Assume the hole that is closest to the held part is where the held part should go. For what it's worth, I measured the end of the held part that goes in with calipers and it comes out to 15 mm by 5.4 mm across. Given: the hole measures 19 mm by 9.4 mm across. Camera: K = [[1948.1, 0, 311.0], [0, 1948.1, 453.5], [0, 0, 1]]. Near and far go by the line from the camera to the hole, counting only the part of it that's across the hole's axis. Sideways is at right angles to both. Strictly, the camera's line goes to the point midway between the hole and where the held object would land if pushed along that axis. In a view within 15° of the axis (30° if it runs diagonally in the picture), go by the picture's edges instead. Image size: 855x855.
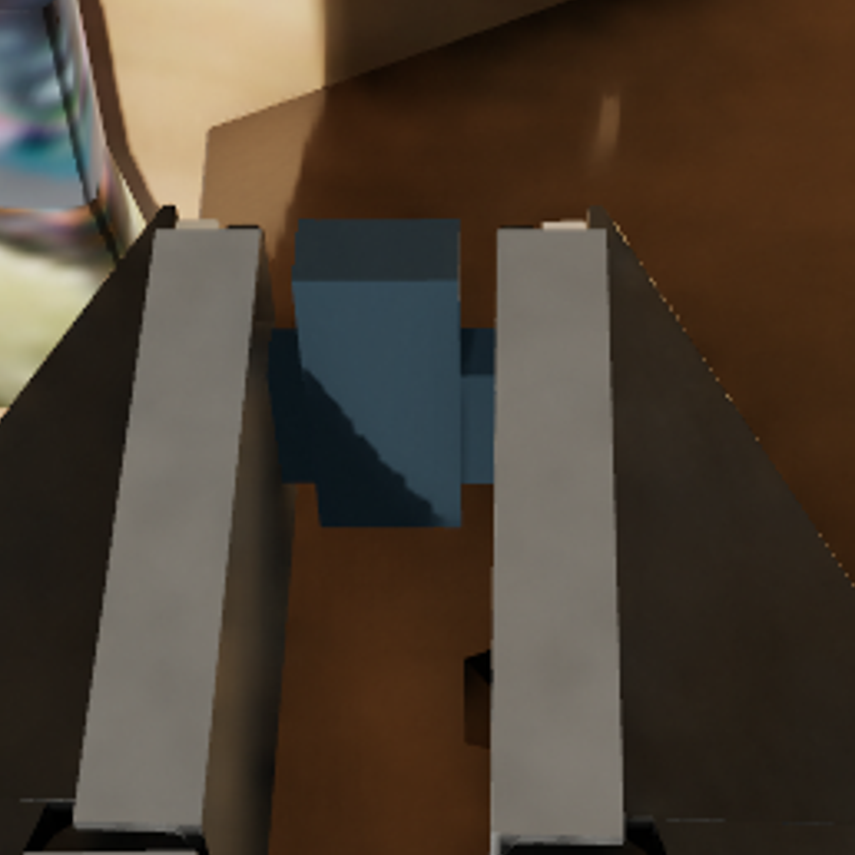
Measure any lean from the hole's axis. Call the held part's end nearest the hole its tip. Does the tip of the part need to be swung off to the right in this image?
Yes.

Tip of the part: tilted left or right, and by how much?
Left by 21.0°

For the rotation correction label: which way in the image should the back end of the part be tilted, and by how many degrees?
Left, 21.0°

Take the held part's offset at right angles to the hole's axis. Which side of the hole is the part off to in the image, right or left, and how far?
Left, 1.2 mm

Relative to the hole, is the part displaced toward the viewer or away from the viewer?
Away from the viewer
